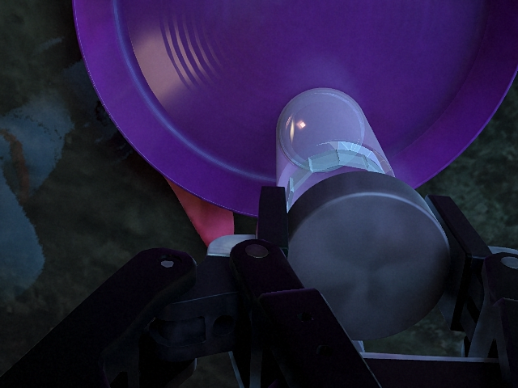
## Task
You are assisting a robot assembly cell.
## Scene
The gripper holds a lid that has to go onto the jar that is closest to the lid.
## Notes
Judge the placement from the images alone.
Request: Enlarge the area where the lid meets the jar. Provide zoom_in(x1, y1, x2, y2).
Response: zoom_in(218, 50, 518, 350)
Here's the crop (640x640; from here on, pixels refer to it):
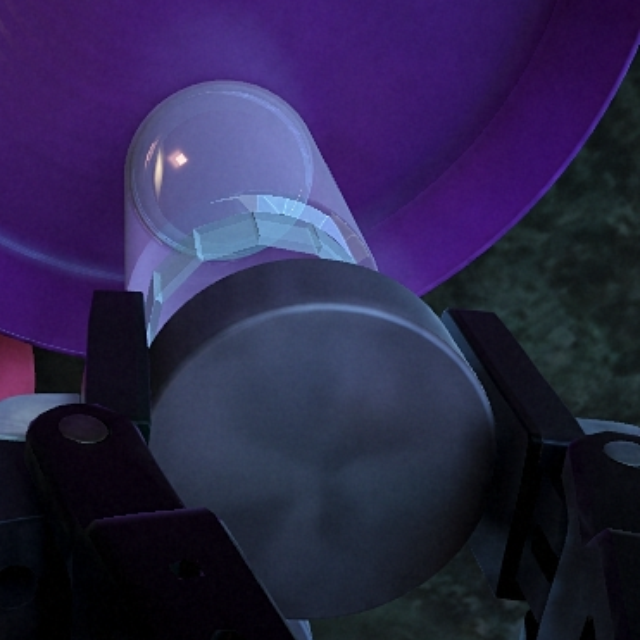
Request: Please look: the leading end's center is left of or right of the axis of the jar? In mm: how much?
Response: right, 2.5 mm
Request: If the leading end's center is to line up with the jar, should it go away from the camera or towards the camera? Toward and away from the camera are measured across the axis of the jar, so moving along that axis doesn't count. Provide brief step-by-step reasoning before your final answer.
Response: Leading end at [297, 413], jar at [262, 348]
Gap along the axis ≈ 33.2 mm
Pushed straight on, it lands at [269, 308]
Its miss has a component of 36.5 px towards the camera
Scale that way ≈ 5.87 px/mm
Offset = 36.5 / 5.87 = 6.2 mm
So: away
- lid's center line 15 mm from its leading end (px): [315, 472]
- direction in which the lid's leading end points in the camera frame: [0.01, -0.38, 0.92]
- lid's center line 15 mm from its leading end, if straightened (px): [313, 475]
